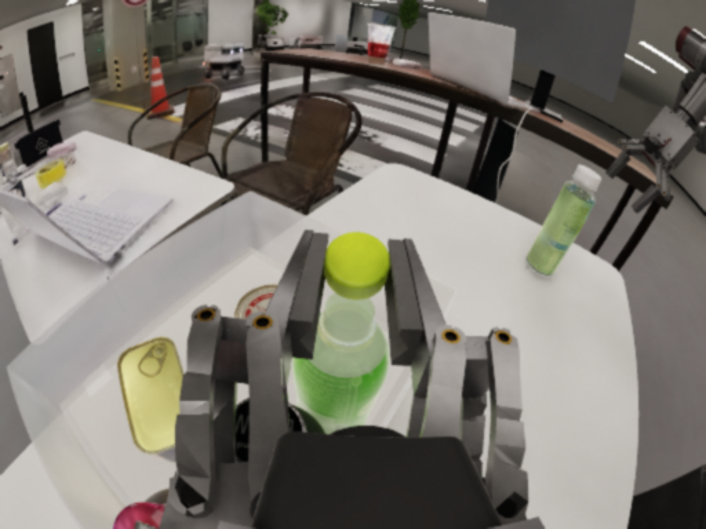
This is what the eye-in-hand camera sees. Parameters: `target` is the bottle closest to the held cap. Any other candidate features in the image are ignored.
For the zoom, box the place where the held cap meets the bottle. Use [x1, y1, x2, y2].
[290, 210, 430, 350]
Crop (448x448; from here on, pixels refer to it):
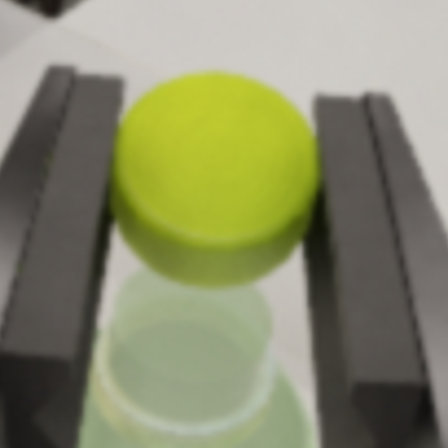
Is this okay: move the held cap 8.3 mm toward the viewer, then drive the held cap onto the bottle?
Not yet. Tilt the held cap's top 17° away from the viewer, pivoting on its lower end. Then make that move, and slide it straight on.
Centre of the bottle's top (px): [193, 316]
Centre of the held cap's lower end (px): [211, 196]
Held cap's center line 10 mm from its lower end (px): [216, 162]
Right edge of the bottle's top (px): [273, 329]
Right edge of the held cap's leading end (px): [310, 212]
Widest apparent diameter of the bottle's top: 161 px
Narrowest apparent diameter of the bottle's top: 123 px
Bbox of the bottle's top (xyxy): [112, 257, 272, 381]
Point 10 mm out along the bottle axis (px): [200, 275]
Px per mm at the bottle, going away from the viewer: 4.9
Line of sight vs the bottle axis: 39°
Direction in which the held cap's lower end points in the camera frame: [-0.06, 0.50, 0.86]
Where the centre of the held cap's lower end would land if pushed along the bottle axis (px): [197, 277]
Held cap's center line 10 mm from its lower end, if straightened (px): [219, 147]
